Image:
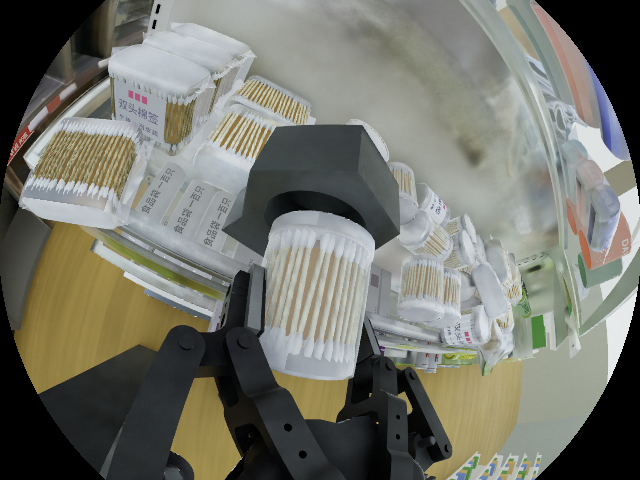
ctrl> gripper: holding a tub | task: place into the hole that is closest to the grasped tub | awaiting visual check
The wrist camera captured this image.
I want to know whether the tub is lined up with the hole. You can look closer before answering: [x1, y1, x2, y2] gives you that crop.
[110, 120, 430, 440]
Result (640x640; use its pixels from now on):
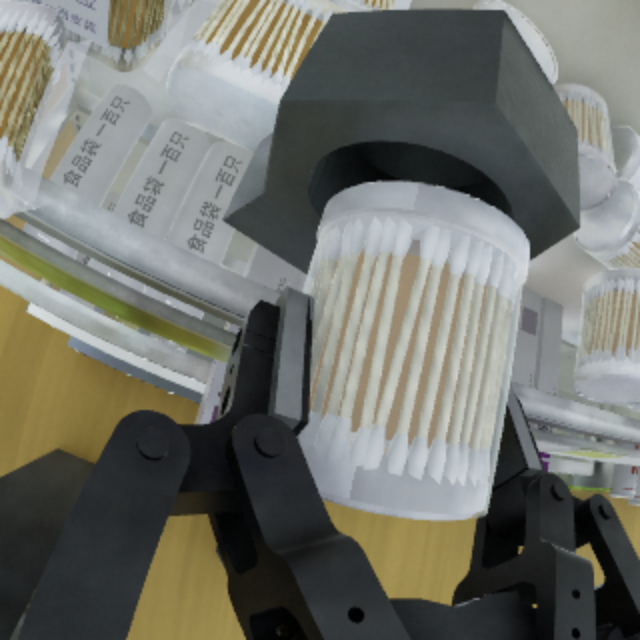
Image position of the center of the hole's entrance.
[407, 214]
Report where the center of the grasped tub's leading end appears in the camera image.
[425, 238]
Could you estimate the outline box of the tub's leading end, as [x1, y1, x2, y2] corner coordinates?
[325, 178, 529, 279]
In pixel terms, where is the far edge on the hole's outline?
[399, 260]
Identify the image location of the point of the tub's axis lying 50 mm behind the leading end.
[387, 413]
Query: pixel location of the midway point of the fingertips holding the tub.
[389, 360]
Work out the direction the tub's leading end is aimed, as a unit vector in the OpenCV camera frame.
[0.19, -0.88, 0.42]
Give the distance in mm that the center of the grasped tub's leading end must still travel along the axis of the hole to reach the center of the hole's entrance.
5 mm
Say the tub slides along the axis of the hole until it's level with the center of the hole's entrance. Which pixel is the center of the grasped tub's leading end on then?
[428, 223]
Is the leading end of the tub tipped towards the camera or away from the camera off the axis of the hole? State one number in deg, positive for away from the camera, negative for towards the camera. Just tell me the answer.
-4.5
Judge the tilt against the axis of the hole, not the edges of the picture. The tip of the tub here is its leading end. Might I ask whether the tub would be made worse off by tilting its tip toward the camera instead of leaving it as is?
Yes
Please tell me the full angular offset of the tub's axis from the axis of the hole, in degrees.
4.5°
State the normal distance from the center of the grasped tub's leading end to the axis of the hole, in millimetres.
7 mm
